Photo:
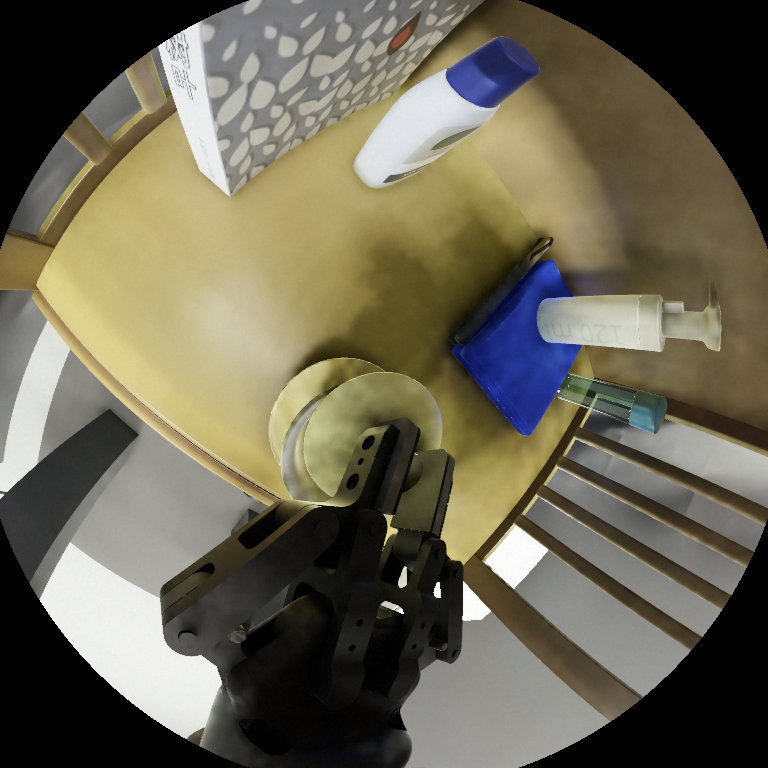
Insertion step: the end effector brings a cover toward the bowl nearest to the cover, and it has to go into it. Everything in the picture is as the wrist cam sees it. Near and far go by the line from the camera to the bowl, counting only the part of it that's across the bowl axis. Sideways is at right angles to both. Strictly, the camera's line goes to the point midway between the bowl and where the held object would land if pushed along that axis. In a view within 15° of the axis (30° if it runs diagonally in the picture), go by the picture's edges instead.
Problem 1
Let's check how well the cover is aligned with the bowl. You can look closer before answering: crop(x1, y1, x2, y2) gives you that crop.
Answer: crop(240, 260, 550, 570)
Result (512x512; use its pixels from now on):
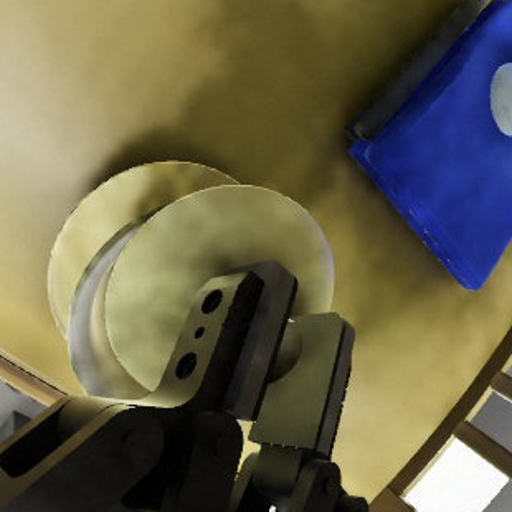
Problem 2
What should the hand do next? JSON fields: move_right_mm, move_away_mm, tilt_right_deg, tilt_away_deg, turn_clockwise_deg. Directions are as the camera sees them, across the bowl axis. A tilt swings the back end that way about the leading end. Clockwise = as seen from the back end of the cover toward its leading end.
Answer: {"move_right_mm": -10.6, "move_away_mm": 6.7, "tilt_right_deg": 2, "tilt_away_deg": 0, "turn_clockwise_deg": 0}
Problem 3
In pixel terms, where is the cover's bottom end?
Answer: [227, 304]
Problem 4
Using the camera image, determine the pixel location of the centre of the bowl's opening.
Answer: [205, 330]
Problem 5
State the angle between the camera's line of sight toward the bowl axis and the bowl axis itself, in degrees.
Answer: 34.0
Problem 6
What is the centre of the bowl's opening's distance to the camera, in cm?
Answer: 15.2 cm
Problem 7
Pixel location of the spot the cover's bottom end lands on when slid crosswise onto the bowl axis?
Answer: [212, 339]
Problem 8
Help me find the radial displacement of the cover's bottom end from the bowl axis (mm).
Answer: 12.5
